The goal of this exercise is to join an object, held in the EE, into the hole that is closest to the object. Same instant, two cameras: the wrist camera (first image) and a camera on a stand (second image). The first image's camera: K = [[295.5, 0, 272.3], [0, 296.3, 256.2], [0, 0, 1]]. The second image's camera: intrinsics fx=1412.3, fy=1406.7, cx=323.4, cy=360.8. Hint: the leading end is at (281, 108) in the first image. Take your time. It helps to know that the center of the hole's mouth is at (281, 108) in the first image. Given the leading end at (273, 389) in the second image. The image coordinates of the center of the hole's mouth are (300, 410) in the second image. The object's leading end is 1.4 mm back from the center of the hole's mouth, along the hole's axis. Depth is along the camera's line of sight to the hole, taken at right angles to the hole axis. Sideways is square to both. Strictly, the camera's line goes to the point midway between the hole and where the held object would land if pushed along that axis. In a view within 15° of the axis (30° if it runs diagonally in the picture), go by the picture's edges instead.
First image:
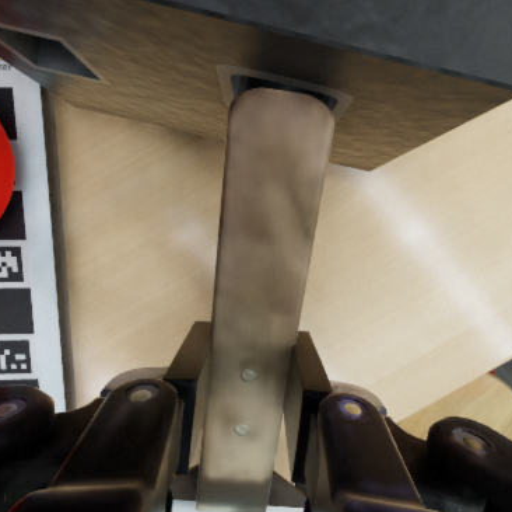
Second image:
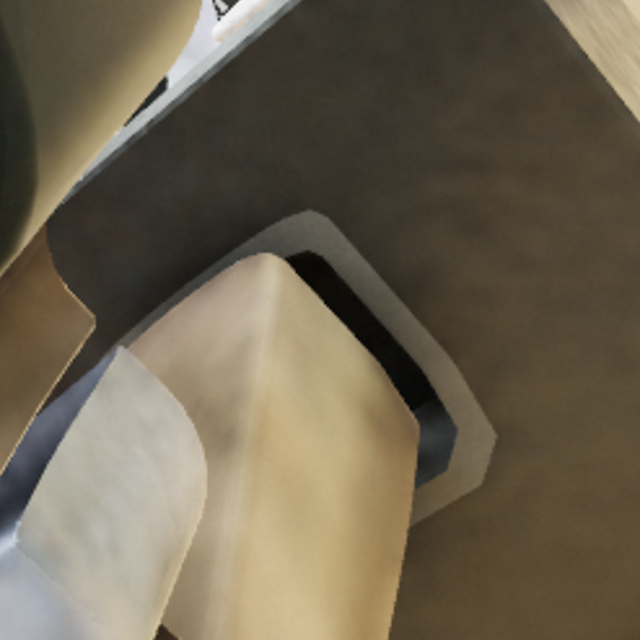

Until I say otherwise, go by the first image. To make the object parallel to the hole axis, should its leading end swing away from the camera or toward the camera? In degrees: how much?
0°
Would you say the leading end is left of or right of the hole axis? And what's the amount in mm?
0 mm
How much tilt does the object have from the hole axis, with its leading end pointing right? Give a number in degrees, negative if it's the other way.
-4
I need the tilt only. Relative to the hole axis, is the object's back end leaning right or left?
right
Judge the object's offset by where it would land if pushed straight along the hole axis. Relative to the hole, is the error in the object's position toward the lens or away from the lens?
Toward the lens
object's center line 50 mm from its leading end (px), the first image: (259, 288)
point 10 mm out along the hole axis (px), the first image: (274, 144)
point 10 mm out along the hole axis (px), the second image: (277, 461)
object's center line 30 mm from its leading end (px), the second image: (207, 556)
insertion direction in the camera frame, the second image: [0.21, -0.48, 0.85]
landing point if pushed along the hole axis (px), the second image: (276, 382)
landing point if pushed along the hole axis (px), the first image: (282, 102)
